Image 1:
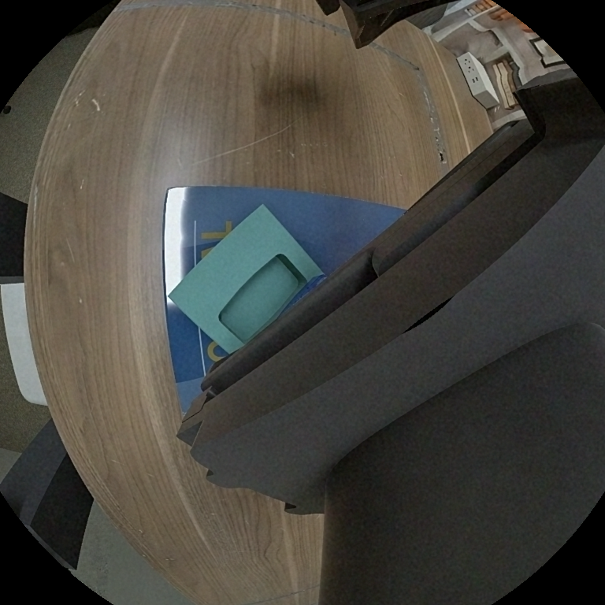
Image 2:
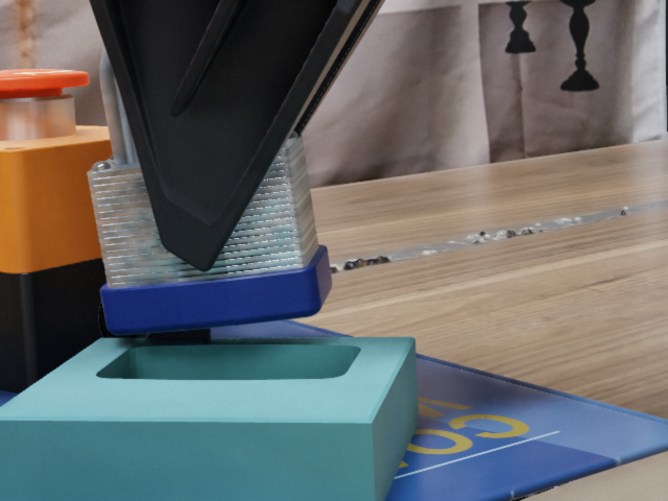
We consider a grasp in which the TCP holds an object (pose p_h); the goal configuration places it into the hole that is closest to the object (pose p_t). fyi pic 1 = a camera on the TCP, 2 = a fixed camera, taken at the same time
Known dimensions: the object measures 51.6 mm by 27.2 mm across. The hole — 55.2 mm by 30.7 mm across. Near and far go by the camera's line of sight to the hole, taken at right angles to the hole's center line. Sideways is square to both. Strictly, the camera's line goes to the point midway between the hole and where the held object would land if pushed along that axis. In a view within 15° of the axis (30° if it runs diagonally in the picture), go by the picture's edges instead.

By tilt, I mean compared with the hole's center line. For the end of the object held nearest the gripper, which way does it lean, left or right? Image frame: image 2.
left

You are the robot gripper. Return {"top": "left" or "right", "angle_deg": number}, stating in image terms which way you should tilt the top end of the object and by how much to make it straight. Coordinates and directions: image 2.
{"top": "right", "angle_deg": 5.5}

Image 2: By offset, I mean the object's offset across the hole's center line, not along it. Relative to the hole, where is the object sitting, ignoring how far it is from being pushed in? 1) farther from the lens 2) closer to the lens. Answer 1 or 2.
1

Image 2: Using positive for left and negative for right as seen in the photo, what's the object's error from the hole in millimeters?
+1.1 mm

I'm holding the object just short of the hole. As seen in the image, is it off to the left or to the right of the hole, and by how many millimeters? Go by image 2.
To the left, 1.1 mm

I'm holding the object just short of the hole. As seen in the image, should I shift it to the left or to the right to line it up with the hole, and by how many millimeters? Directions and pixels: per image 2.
To the right, 1.1 mm

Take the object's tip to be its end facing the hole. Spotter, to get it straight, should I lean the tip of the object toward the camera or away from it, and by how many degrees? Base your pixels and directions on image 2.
Toward the camera, 2.8°
